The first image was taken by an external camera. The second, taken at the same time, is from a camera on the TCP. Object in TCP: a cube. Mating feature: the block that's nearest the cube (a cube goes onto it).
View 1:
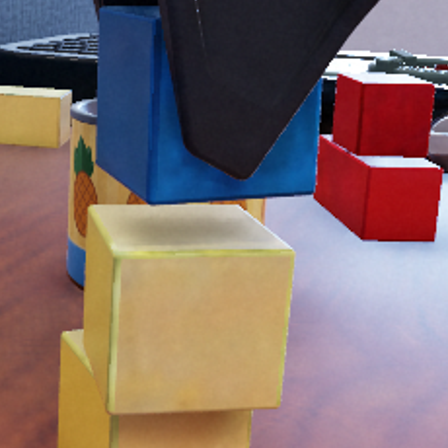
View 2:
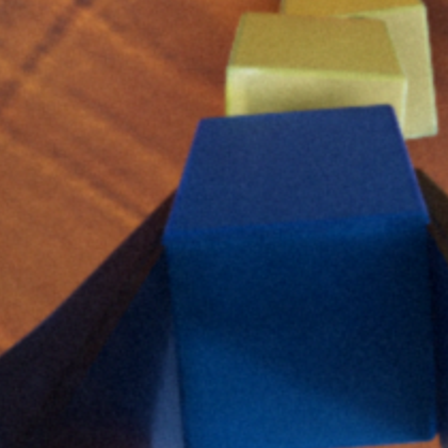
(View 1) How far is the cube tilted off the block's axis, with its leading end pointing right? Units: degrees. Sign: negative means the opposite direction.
1.1
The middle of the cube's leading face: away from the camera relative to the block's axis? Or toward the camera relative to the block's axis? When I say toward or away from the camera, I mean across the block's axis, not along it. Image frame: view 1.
toward
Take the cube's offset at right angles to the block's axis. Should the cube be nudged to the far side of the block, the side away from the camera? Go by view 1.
Yes
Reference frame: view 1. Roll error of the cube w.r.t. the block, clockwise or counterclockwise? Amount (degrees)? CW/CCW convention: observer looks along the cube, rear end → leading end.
6.2° counterclockwise
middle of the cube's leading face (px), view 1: (199, 180)
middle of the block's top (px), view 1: (182, 225)
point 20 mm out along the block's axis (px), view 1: (189, 115)
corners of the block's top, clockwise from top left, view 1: (82, 203), (238, 202), (299, 250), (115, 253)
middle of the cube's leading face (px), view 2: (302, 200)
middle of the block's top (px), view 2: (313, 159)
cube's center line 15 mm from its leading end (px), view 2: (303, 263)
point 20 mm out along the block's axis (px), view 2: (316, 235)
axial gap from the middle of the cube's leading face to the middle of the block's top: 8.7 mm
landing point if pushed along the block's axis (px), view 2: (302, 170)
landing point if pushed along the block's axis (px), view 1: (195, 228)
